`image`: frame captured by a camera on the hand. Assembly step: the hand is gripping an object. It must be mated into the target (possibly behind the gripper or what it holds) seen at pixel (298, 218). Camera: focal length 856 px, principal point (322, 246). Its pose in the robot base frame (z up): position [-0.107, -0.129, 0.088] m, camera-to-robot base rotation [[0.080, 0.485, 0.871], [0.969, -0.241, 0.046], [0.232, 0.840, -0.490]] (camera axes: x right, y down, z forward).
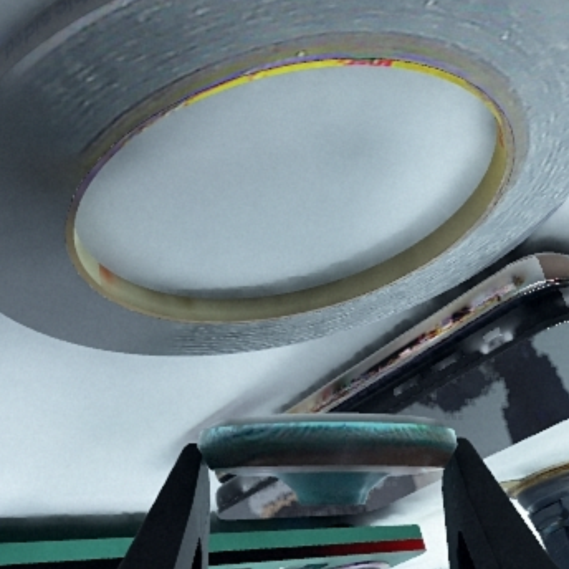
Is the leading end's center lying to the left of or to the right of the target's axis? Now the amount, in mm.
4 mm left
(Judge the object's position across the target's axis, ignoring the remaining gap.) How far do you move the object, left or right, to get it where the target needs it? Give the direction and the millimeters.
4 mm right
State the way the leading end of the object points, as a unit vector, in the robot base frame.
[-0.22, 0.24, -0.95]
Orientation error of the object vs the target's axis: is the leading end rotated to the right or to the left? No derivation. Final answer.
Right
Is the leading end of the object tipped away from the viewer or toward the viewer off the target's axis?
Toward
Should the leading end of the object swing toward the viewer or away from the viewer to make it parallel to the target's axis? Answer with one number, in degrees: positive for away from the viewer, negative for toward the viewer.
+13
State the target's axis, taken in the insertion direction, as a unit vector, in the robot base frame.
[0.00, 0.00, -1.00]
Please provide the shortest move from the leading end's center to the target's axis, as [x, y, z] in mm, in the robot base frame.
[-9.2, 3.8, 0.0]
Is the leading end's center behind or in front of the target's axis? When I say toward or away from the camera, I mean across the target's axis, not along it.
Behind
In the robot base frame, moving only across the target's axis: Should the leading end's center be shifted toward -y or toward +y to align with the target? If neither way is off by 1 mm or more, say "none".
+y
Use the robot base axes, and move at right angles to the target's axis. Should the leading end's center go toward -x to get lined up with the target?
Yes
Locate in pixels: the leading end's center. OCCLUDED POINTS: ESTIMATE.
(327, 420)
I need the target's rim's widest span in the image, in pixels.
444
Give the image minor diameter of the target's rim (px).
238
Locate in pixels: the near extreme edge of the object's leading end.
(314, 408)
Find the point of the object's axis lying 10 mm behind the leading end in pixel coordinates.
(327, 481)
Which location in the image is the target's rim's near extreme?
(264, 75)
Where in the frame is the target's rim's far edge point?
(319, 309)
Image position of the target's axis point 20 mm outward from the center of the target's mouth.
(323, 314)
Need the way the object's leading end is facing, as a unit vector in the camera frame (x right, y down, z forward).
[-0.01, -0.96, 0.28]
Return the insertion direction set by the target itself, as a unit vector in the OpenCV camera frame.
[-0.23, -0.84, 0.49]
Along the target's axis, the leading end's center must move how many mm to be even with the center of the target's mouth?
35 mm
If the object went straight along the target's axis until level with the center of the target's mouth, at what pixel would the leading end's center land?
(283, 247)
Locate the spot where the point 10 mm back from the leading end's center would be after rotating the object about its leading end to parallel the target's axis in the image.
(341, 477)
